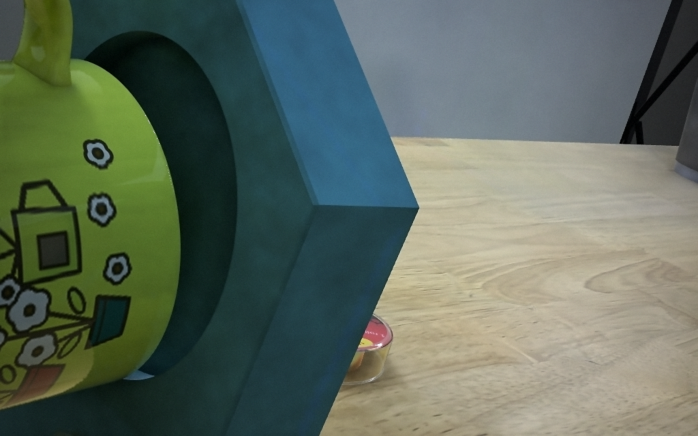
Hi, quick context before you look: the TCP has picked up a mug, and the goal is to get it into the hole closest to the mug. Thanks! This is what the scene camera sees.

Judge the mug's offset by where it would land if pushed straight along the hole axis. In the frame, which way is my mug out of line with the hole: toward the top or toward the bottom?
bottom
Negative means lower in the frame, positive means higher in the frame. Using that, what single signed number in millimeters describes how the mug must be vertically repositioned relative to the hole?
+4 mm
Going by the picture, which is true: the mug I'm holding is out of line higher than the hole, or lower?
lower
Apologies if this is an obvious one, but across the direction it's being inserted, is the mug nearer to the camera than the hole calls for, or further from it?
further
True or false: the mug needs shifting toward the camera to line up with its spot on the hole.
True
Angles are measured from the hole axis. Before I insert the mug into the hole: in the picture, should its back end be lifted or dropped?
Lifted
